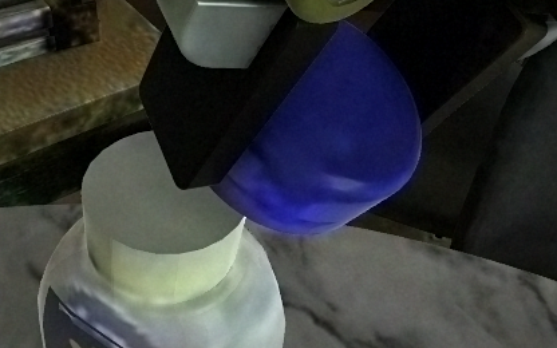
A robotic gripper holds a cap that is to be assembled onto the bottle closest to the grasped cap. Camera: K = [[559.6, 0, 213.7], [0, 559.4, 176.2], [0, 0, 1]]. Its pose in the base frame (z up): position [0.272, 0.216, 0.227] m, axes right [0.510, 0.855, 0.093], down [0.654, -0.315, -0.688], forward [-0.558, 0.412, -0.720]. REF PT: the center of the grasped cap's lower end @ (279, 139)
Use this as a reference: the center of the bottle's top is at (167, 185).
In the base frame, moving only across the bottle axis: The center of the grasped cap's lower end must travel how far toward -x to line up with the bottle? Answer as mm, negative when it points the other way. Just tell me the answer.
14.6
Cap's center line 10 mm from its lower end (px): (308, 109)
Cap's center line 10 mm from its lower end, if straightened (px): (289, 97)
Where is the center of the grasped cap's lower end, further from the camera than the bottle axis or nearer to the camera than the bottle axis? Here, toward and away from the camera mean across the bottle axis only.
Nearer
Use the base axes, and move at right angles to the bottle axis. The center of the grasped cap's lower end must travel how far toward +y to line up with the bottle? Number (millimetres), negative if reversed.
-15.1
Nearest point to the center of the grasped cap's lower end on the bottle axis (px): (170, 114)
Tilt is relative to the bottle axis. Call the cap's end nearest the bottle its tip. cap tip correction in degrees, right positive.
20
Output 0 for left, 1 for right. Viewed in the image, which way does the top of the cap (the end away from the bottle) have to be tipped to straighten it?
0
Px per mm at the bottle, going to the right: 4.6
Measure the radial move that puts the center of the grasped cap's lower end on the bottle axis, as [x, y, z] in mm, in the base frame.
[-14.6, -15.1, 0.0]
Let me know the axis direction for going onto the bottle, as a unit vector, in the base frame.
[0.00, 0.00, -1.00]
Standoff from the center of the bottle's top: 19.9 mm
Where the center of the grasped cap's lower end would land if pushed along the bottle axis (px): (262, 208)
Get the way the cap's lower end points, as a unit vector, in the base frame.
[-0.34, -0.18, -0.92]
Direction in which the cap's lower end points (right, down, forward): [-0.41, 0.47, 0.78]
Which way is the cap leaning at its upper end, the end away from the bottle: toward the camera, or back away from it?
Toward the camera
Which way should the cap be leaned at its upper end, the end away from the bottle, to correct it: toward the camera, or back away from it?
Back away from it
